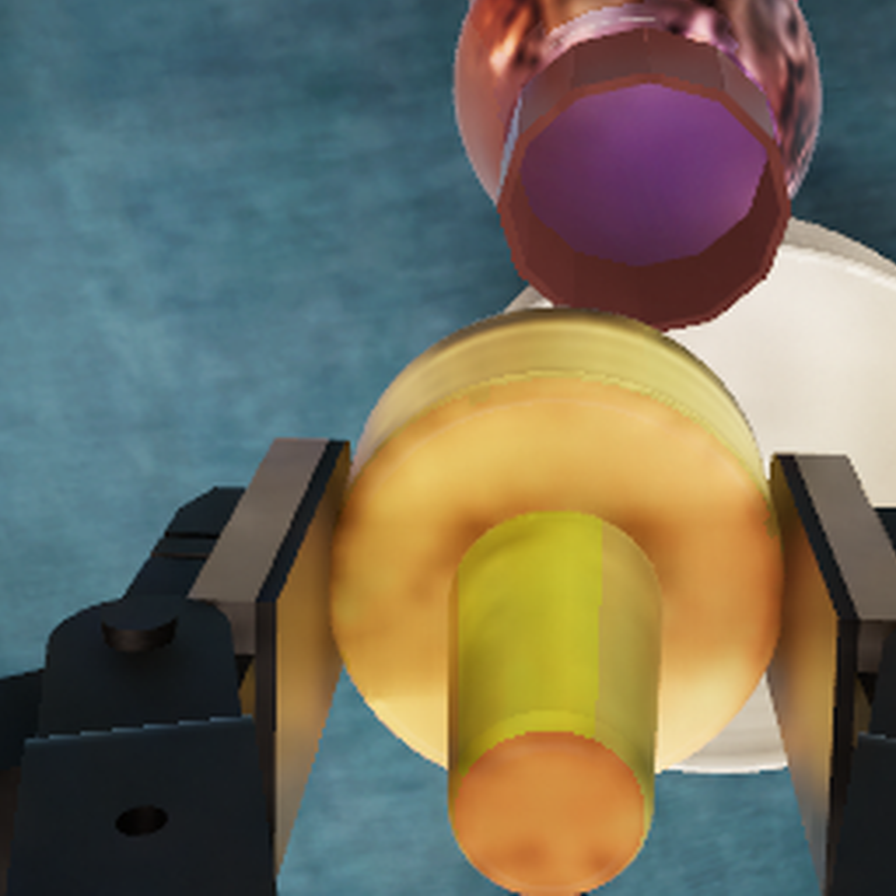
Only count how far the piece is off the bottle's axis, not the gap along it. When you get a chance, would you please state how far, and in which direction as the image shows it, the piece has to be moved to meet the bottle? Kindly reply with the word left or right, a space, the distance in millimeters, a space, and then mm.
right 10.0 mm
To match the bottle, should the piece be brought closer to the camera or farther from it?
Closer
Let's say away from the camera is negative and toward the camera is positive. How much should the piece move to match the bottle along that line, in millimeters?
+11.5 mm
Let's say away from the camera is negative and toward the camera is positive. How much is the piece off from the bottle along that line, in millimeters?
-11.5 mm
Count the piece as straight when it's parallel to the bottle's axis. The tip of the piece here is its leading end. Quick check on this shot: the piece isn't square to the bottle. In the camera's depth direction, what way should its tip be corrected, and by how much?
Toward the camera, 9°
